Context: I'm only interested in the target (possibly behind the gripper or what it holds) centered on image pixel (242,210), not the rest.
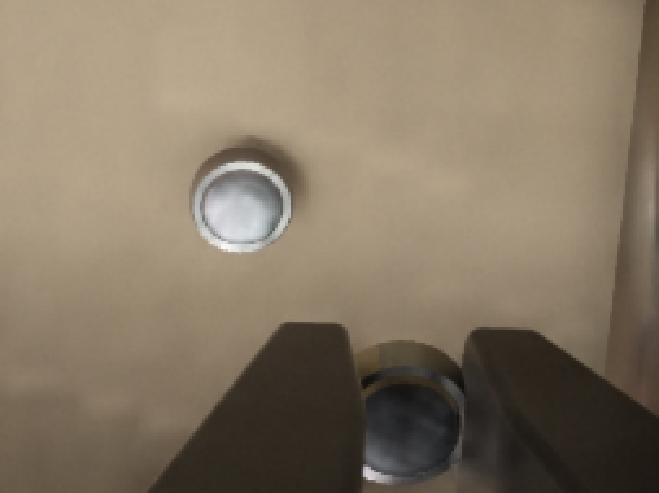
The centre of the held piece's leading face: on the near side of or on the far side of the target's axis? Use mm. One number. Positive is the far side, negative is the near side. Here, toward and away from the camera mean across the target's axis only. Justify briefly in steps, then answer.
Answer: Leading end at [399, 400], target at [242, 210]
Gap along the axis ≈ 40.0 mm
Pushed straight on, it lands at [349, 152]
Its miss has a component of 44.8 px to the near side
Scale that way ≈ 11.06 px/mm
Offset = 44.8 / 11.06 = 4.1 mm
Final answer: -4.1

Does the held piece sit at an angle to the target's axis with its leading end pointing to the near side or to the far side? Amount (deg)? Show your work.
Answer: If it were straight, the held piece would be seen about 31° from end-on
It's seen about 31° from end-on
Its tail end leans 31 - 31 = 0°
Final answer: 0°

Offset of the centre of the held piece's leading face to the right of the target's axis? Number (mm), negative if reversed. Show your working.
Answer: Leading end at [399, 400], target at [242, 210]
Gap along the axis ≈ 40.0 mm
Pushed straight on, it lands at [349, 152]
Its miss has a component of 113.6 px right
Scale that way ≈ 12.02 px/mm
Offset = 113.6 / 12.02 = 9.5 mm
Final answer: 9.5

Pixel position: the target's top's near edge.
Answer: [235, 163]

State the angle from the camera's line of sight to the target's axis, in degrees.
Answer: 24°

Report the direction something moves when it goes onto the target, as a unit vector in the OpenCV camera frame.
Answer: [-0.02, -0.32, 0.95]

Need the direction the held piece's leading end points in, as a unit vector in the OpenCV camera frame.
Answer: [-0.01, -0.33, 0.94]
